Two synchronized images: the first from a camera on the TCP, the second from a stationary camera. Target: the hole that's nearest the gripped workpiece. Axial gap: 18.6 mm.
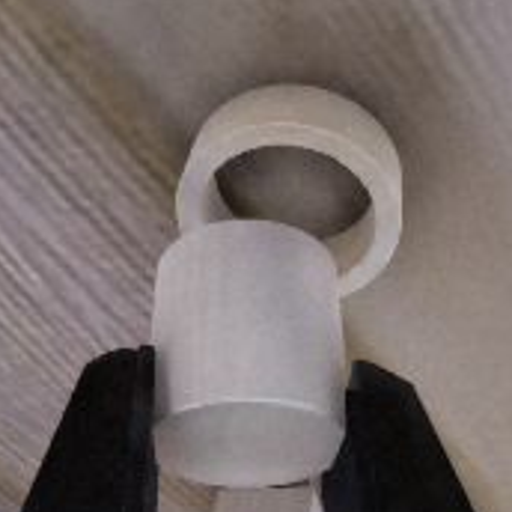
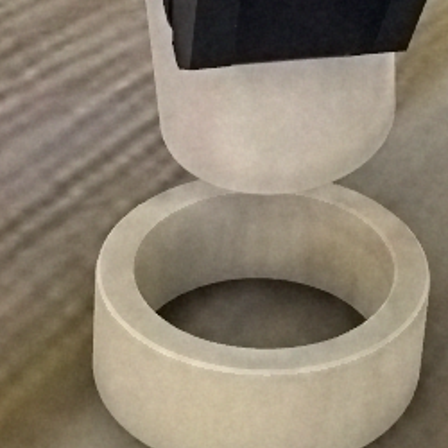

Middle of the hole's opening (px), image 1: (286, 222)
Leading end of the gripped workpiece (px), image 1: (246, 278)
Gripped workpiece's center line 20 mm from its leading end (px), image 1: (247, 384)
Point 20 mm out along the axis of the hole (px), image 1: (272, 296)
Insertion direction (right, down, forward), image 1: [0.14, -0.55, 0.82]
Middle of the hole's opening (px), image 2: (265, 260)
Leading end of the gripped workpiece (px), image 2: (278, 110)
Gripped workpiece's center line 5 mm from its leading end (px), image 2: (276, 80)
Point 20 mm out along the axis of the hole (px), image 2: (276, 121)
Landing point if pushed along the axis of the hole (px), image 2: (269, 237)
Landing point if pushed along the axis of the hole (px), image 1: (262, 210)
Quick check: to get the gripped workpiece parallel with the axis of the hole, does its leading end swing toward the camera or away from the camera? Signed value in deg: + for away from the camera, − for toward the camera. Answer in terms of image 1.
9.0
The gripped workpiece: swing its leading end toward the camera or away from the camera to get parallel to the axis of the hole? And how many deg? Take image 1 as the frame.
9.0° away
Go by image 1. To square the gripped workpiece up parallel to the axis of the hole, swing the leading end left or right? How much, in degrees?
10.1° right
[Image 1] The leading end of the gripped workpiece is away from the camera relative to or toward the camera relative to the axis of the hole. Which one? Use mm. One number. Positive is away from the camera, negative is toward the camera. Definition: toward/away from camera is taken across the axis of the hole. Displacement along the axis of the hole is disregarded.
-1.5
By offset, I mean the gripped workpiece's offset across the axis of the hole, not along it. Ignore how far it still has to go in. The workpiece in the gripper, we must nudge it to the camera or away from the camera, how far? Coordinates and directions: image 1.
Away from the camera, 1.5 mm.
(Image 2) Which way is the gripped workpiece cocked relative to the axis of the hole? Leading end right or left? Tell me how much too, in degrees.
5.9° right
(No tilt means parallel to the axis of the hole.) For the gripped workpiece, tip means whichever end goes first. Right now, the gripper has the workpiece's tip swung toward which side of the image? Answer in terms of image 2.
Right
